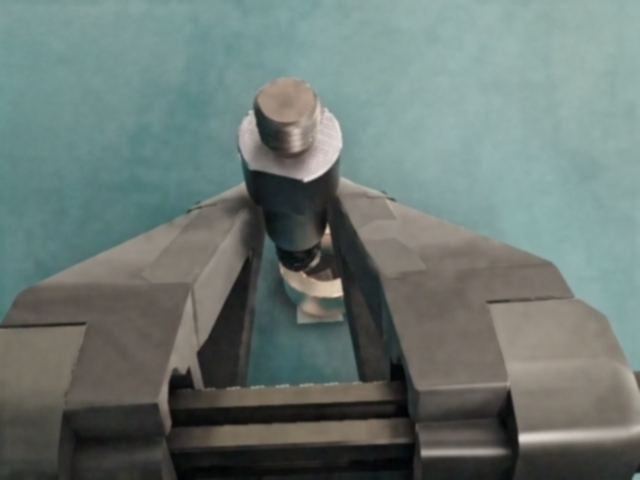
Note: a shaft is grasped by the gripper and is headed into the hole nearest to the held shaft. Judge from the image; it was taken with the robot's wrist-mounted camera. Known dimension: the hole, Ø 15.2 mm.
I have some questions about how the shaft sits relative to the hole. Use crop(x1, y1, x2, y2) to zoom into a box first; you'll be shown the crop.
crop(180, 90, 410, 320)
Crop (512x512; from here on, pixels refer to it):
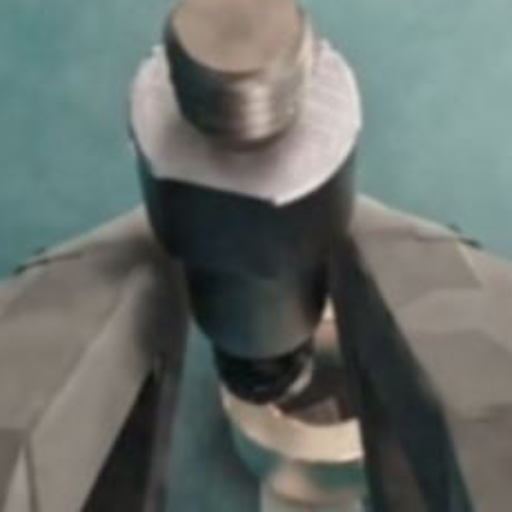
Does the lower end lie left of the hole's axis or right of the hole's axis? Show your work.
Lower end at (265, 366), hole at (324, 371)
Gap along the axis ≈ 3.3 mm
Pushed straight in, it lands at (268, 381)
Its miss has a component of 57.0 px left
Scale that way ≈ 8.28 px/mm
Offset = 57.0 / 8.28 = 6.9 mm
So: Left
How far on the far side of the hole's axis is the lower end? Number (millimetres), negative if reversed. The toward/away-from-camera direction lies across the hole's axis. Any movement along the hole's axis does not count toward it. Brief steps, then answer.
Lower end at (265, 366), hole at (324, 371)
Gap along the axis ≈ 3.3 mm
Pushed straight in, it lands at (268, 381)
Its miss has a component of 0.9 px toward the camera
Scale that way ≈ 6.88 px/mm
Offset = 0.9 / 6.88 = 0.1 mm
So: -0.1
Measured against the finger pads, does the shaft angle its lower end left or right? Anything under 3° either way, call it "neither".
neither
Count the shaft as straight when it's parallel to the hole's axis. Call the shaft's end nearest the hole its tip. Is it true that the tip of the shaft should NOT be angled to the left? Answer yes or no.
yes
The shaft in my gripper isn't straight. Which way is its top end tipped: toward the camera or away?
Toward the camera.
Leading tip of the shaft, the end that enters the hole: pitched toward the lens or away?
Away
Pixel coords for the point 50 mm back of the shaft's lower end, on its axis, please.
(246, 139)
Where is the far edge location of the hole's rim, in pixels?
(316, 320)
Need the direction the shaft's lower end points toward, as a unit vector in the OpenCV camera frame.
[0.00, 0.42, 0.91]
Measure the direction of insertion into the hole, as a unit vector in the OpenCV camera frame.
[0.08, 0.57, 0.82]
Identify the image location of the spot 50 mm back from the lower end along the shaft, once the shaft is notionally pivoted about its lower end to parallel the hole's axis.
(210, 62)
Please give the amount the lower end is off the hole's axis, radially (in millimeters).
6.9 mm
